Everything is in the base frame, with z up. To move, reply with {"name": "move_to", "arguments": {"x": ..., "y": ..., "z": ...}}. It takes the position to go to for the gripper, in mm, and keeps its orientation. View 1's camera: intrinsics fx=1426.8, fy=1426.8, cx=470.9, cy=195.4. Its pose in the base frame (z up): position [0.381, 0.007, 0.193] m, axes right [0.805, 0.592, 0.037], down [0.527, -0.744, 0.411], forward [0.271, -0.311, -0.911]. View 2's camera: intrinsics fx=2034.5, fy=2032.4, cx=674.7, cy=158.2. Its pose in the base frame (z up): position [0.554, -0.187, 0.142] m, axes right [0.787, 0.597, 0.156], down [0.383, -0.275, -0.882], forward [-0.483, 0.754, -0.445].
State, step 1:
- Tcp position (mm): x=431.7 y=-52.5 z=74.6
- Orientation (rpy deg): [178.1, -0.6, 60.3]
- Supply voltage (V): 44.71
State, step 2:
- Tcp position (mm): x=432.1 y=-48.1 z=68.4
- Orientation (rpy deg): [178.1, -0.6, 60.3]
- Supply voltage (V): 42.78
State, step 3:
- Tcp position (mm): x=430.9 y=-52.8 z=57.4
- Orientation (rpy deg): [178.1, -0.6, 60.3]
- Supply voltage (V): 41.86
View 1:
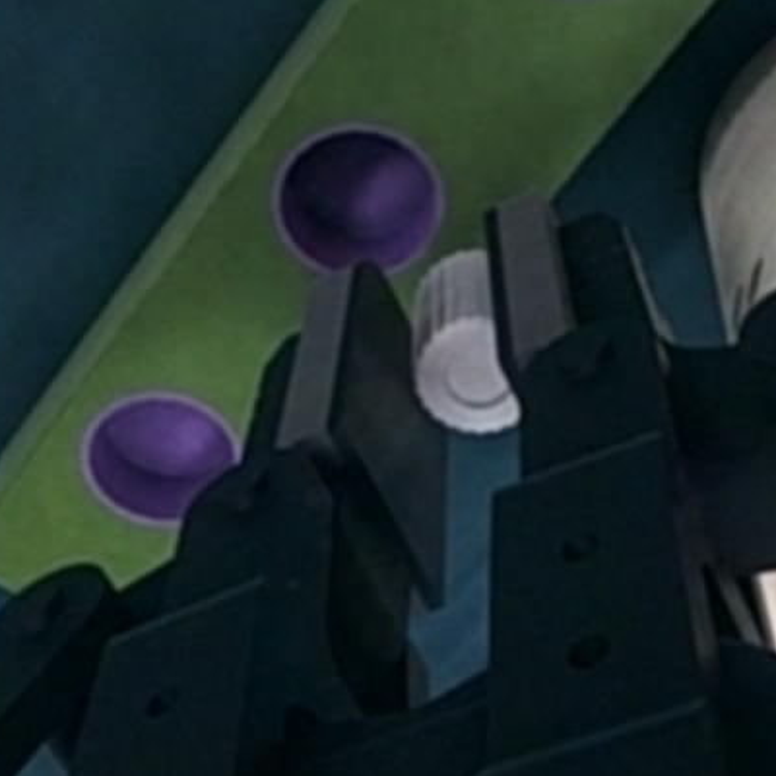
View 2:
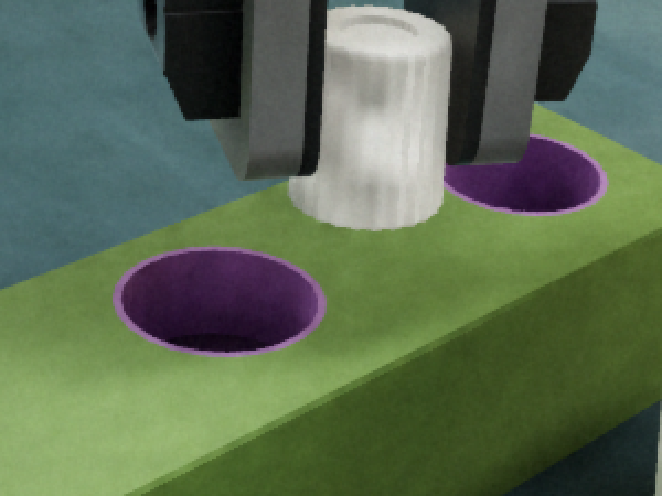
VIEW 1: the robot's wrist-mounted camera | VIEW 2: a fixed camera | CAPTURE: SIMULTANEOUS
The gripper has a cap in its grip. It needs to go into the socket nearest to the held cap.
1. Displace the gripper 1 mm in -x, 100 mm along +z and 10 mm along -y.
{"name": "move_to", "arguments": {"x": 429.9, "y": -62.8, "z": 157.4}}
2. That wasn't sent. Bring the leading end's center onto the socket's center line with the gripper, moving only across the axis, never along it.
{"name": "move_to", "arguments": {"x": 415.9, "y": -56.8, "z": 57.4}}
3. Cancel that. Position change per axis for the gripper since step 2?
x=-1.2 y=-4.7 z=-11.0
